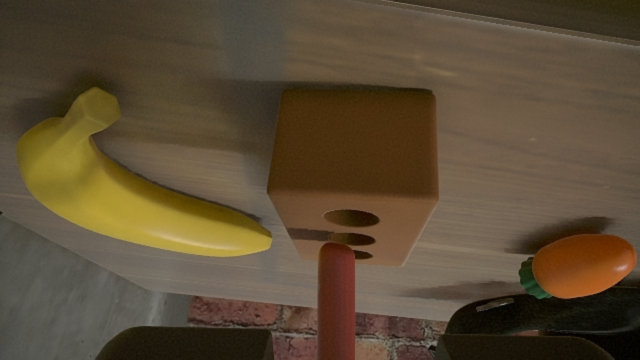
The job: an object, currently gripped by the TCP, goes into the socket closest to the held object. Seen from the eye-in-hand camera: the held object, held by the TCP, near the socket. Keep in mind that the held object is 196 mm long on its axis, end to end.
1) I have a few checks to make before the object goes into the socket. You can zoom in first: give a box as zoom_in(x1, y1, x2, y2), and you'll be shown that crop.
zoom_in(220, 140, 440, 360)
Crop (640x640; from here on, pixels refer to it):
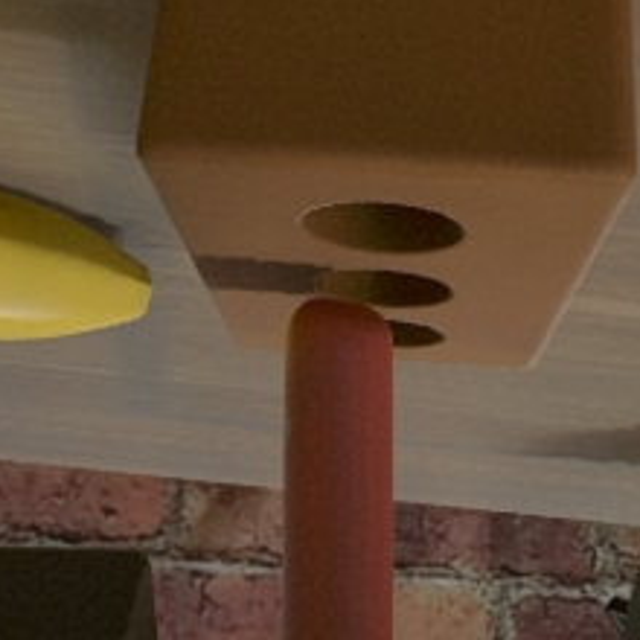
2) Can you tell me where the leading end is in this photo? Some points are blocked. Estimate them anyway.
(338, 302)
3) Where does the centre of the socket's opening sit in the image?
(381, 289)
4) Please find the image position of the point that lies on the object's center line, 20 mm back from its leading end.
(326, 447)
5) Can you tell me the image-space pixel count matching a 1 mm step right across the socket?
7.0
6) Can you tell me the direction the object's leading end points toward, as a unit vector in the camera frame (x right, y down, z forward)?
[0.10, -0.90, 0.43]
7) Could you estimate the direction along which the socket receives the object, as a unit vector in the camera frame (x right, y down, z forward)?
[0.09, -0.91, 0.40]
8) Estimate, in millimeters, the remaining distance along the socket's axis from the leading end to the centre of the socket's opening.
3 mm
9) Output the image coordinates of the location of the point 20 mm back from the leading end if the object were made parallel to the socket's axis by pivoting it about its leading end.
(328, 448)
